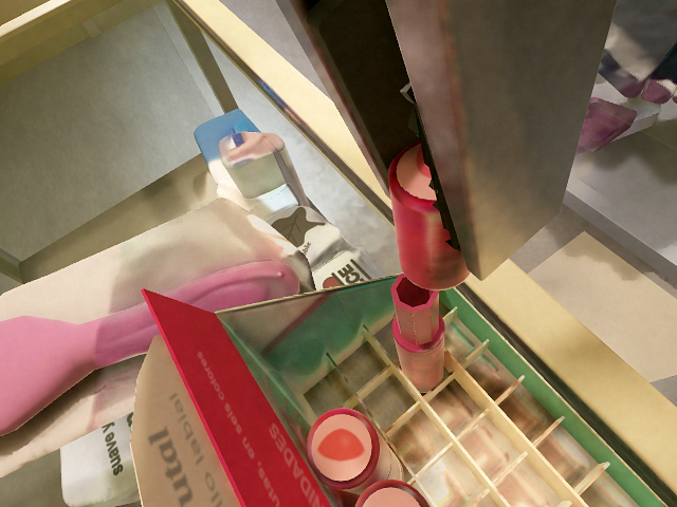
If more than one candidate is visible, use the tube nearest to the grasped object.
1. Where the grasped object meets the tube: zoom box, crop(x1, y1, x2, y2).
crop(360, 210, 540, 390)
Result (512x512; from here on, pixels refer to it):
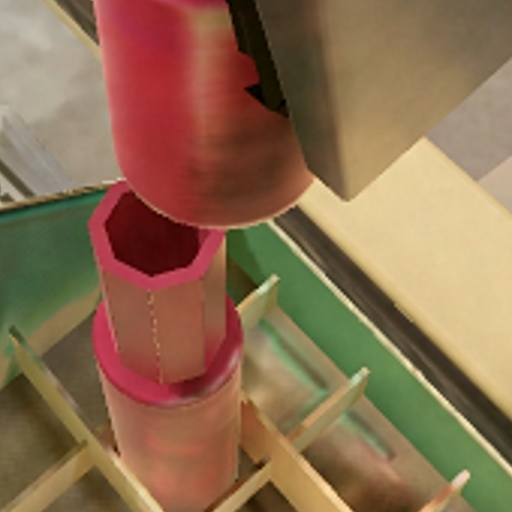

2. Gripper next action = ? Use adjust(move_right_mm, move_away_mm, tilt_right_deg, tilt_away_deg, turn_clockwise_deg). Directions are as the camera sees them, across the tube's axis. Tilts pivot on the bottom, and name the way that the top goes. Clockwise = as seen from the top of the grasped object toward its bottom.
adjust(-5.9, 1.0, 0, -1, 0)

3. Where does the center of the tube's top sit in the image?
(155, 228)

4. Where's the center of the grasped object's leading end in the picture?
(218, 138)

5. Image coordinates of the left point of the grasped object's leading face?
(113, 143)

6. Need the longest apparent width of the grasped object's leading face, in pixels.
213 px

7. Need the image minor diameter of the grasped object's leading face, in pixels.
178 px

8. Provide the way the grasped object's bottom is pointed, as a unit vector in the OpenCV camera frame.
[0.19, 0.53, 0.83]

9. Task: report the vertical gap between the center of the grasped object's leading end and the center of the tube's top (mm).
18.3 mm

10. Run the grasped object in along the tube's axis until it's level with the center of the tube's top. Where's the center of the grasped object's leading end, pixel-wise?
(219, 235)
